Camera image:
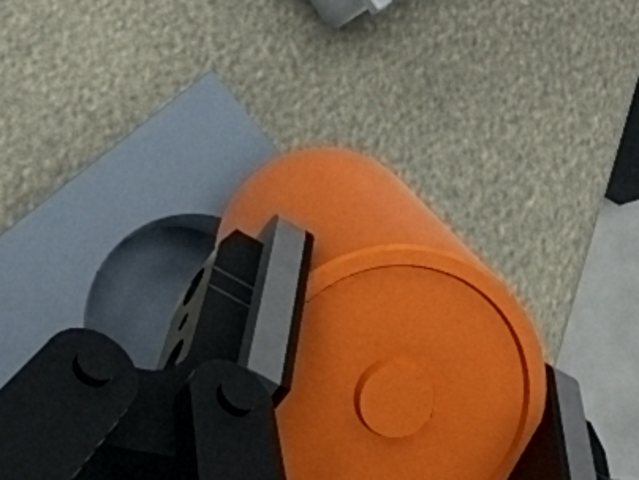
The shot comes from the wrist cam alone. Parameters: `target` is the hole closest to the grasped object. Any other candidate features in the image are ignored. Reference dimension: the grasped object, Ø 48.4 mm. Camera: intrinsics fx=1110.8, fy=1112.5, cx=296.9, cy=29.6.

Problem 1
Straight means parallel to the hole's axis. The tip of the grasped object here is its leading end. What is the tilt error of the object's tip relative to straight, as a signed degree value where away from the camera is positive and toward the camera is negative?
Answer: +19°
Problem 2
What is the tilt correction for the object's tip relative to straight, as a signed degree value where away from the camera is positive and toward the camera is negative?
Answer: -19°
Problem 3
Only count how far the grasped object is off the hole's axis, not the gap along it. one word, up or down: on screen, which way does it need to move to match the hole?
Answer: down
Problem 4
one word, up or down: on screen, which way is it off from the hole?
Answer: up
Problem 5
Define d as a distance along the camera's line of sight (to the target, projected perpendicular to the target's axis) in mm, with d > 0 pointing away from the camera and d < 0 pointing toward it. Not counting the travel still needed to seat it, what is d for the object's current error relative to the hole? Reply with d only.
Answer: 24.6
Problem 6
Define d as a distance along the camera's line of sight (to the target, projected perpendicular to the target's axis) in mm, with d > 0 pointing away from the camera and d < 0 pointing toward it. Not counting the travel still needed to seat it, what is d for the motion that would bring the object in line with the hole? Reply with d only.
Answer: -24.6
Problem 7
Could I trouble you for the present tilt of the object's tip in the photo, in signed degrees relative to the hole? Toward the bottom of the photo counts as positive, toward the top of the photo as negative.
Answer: -18°
